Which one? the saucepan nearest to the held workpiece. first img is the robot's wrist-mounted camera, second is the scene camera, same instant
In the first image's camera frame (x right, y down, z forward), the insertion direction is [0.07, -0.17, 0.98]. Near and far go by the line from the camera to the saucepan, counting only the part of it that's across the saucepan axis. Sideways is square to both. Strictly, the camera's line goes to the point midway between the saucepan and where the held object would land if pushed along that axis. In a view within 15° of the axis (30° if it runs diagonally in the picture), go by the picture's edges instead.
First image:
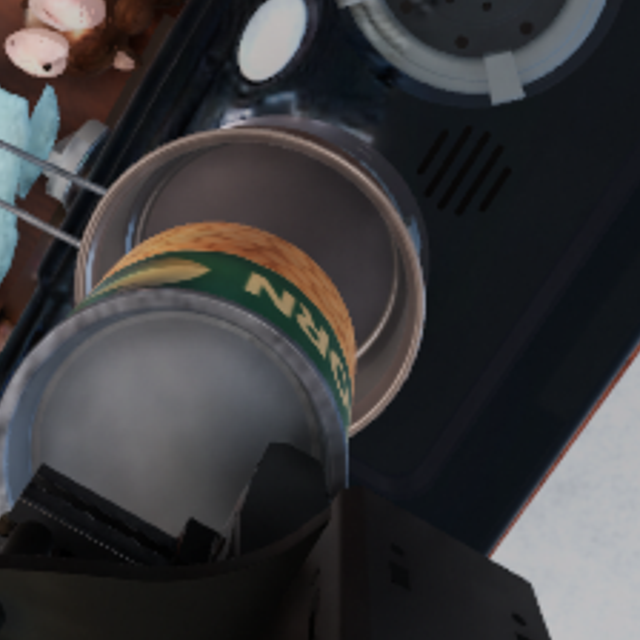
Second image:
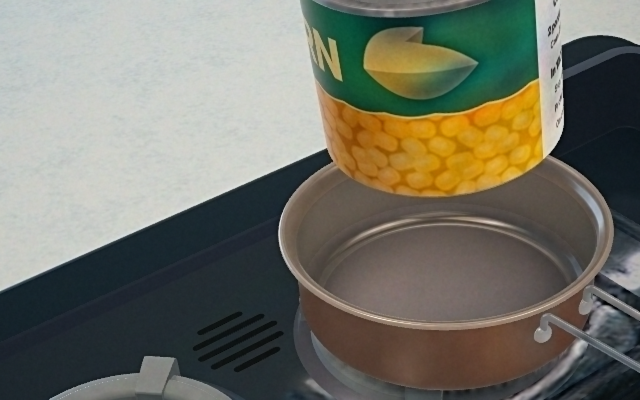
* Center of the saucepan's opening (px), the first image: (247, 302)
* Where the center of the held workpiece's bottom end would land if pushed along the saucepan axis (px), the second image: (445, 220)
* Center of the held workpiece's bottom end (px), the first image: (219, 354)
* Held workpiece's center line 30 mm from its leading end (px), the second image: (433, 32)
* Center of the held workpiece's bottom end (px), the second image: (443, 127)
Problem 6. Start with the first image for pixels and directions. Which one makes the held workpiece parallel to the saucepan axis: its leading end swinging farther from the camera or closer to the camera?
Closer
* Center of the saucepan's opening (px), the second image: (444, 220)
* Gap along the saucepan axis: 31.9 mm
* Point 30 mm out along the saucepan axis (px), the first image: (222, 350)
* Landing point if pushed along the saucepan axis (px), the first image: (245, 302)
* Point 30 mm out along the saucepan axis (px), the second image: (442, 133)
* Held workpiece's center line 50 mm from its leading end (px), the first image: (172, 455)
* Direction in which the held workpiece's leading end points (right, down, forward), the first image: [0.01, -0.10, 0.99]
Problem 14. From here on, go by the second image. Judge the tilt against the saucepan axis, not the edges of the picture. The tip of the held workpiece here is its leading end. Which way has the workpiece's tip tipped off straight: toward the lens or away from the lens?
Away from the lens, by 3°.
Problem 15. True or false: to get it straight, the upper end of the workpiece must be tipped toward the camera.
False
